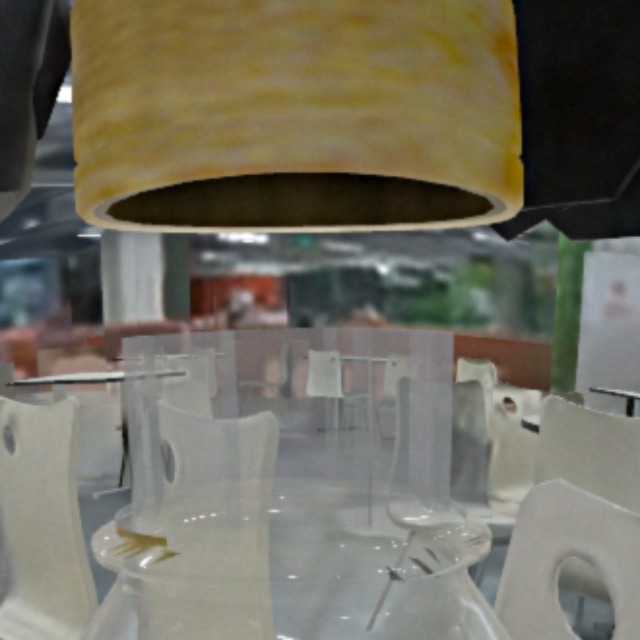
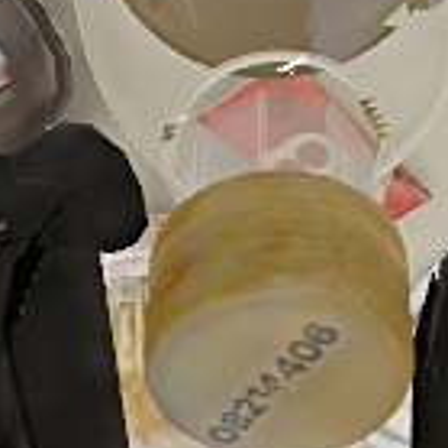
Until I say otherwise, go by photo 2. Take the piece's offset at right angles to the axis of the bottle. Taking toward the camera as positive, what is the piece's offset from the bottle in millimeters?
3.3 mm

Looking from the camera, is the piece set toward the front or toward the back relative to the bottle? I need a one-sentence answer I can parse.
It is set toward the front.

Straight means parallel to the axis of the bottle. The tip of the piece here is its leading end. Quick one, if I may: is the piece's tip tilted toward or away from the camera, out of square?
Toward

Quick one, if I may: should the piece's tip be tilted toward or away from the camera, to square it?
Away

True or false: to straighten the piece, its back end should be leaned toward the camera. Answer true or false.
true
